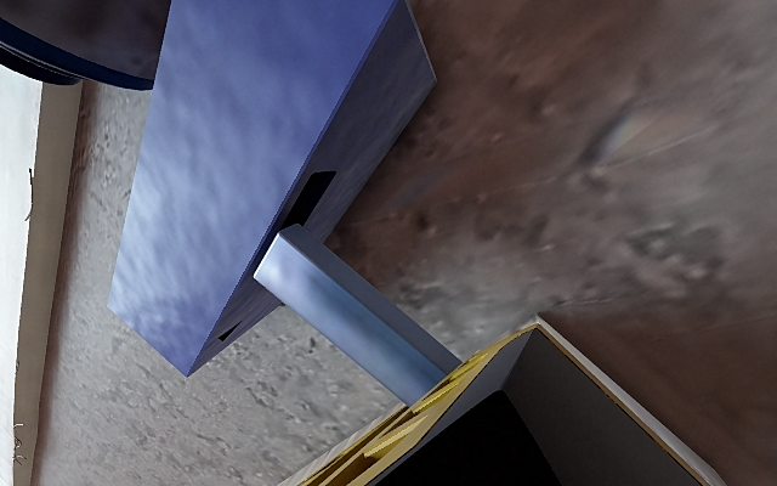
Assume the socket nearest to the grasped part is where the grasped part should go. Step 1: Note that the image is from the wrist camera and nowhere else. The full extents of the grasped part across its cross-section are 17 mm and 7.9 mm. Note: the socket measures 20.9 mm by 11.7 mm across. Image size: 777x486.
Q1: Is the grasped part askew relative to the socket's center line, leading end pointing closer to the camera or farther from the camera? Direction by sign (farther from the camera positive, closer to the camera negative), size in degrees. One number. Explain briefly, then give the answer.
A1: Leading end at [274, 249]
50 mm back along its center line: [424, 375]
If it were straight, that would be at [423, 381]
The difference has a component of 3.1 px farther from the camera
At about 1.8 px/mm, that's 3.1 / 1.8 = 1.7 mm
Its back end leans asin(1.7 / 50) = 2° that way, so its leading end points closer to the camera
Final answer: -2
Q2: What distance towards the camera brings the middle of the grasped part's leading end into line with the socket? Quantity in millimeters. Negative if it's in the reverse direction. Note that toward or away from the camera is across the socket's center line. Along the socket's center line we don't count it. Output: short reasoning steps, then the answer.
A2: Leading end at [274, 249], socket at [306, 205]
Gap along the axis ≈ 1.2 mm
Pushed straight in, it lands at [270, 246]
Its miss has a component of 4.5 px farther from the camera
Scale that way ≈ 1.41 px/mm
Offset = 4.5 / 1.41 = 3.2 mm
Final answer: 3.2
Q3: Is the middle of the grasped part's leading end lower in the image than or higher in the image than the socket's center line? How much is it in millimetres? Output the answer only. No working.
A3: 13.3 mm lower
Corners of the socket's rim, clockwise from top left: [312, 172], [338, 170], [301, 228], [272, 240]
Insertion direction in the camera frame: [-0.75, -0.66, 0.01]
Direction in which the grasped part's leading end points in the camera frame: [-0.76, -0.65, -0.02]
